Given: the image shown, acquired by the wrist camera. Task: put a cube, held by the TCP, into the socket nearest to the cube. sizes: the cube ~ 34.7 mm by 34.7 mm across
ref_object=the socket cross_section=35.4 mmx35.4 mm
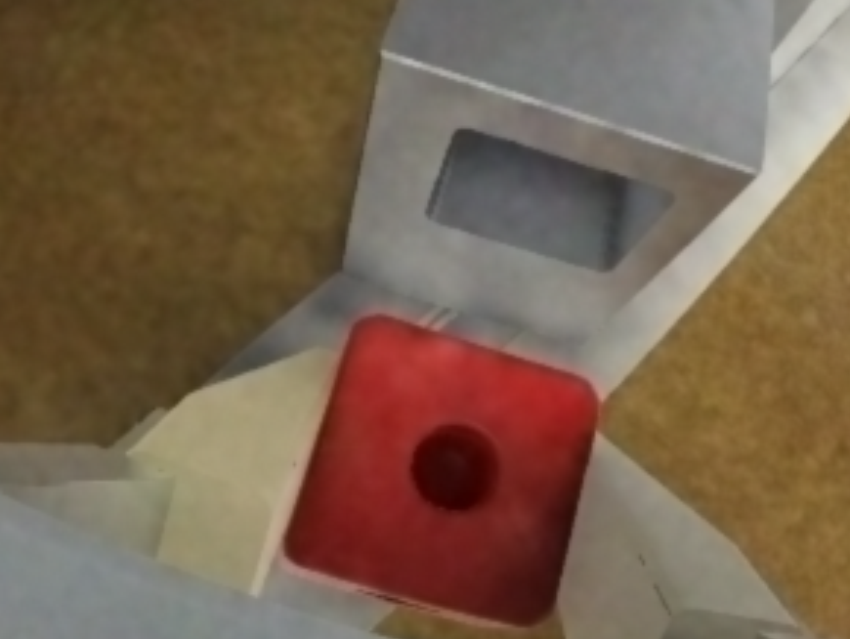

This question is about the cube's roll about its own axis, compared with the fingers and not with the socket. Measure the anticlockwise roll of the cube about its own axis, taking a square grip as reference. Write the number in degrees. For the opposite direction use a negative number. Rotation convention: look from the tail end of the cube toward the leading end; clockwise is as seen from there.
-3

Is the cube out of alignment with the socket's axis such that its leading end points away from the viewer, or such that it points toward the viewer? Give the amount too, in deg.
away, 1°

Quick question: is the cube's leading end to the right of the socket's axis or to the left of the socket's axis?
left

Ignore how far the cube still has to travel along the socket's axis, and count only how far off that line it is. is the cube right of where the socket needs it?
no

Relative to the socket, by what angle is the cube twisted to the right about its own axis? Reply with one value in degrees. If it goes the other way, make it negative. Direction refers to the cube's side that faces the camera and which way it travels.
2

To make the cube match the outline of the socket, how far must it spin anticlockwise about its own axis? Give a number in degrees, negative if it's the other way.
2

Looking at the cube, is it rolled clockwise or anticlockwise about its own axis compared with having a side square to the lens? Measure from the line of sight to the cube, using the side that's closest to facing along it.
clockwise

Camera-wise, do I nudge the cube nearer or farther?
farther

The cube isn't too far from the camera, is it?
No, it isn't.

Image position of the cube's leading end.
(460, 372)

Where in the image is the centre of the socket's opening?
(541, 208)

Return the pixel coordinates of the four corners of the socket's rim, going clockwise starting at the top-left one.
(456, 123), (681, 193), (608, 274), (422, 218)

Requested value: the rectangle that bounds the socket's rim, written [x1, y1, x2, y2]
[422, 123, 681, 274]

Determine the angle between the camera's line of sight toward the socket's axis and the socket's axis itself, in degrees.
63°

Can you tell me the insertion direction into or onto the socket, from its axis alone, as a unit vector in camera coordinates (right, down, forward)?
[0.23, -0.80, 0.55]

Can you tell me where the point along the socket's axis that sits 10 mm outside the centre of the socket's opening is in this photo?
(528, 262)

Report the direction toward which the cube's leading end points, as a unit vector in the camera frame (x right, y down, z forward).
[0.24, -0.80, 0.55]

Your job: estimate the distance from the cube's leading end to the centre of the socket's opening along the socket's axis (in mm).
31.5 mm

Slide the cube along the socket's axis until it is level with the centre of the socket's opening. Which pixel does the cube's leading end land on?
(508, 188)
